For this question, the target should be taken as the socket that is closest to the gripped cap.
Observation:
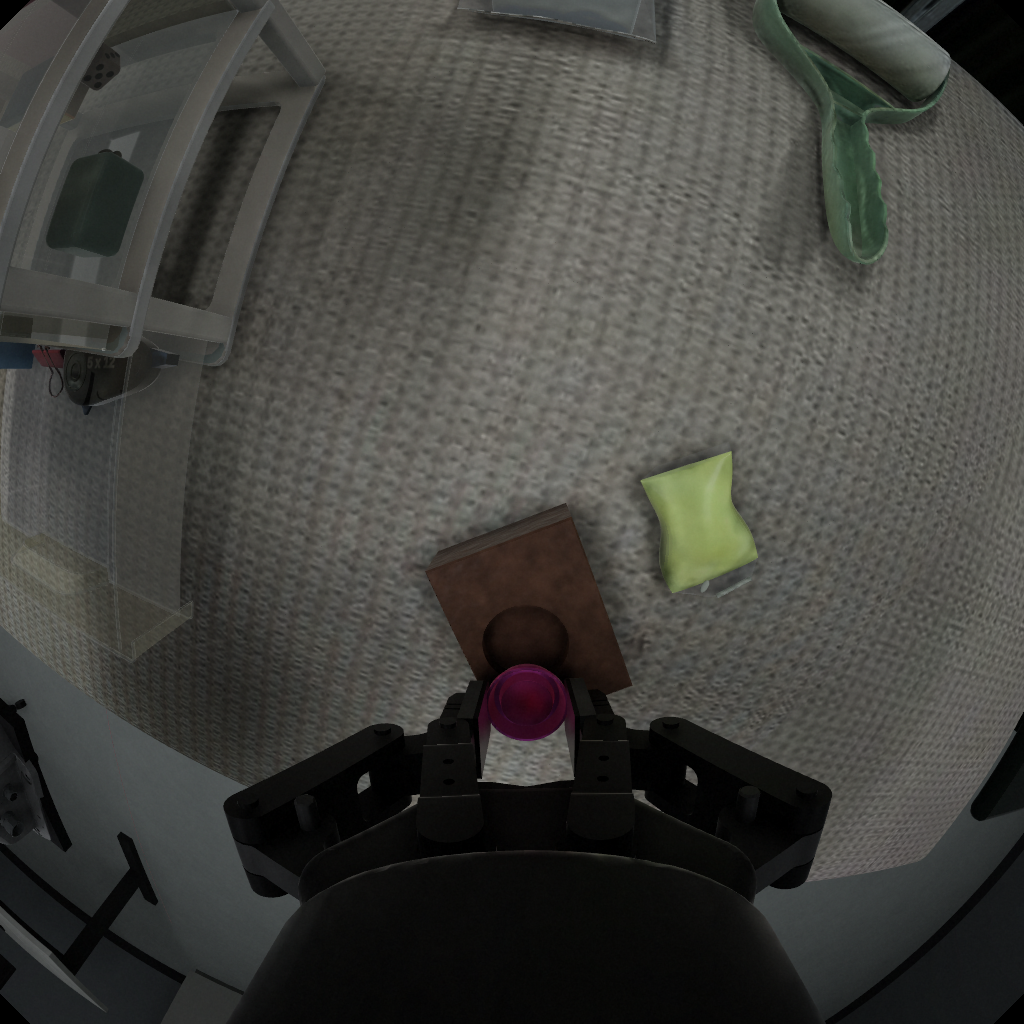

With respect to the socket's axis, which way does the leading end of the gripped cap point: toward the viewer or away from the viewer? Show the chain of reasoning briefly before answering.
Leading end at [526, 694]
10 mm back along its center line: [526, 705]
If it were straight, that would be at [526, 708]
The difference has a component of 3.6 px toward the viewer
At about 2.24 px/mm, that's 3.6 / 2.24 = 1.6 mm
Its rear end leans asin(1.6 / 10) = 9° that way, so its leading end points away from the viewer
Answer: away

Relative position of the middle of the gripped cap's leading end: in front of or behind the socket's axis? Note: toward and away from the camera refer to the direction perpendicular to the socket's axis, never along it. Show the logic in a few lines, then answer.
Leading end at [526, 694], socket at [525, 644]
Gap along the axis ≈ 6.8 mm
Pushed straight in, it lands at [527, 684]
Its miss has a component of 39.8 px away from the viewer
Scale that way ≈ 2.24 px/mm
Offset = 39.8 / 2.24 = 17.8 mm
Answer: behind
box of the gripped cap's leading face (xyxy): [492, 662, 560, 723]
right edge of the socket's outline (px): [569, 645]
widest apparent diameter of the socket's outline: 87 px
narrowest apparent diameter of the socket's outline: 76 px
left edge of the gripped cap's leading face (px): [492, 693]
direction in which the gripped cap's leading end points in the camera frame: [0.03, -0.04, 1.00]
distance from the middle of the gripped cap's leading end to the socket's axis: 17.8 mm
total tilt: 9 deg
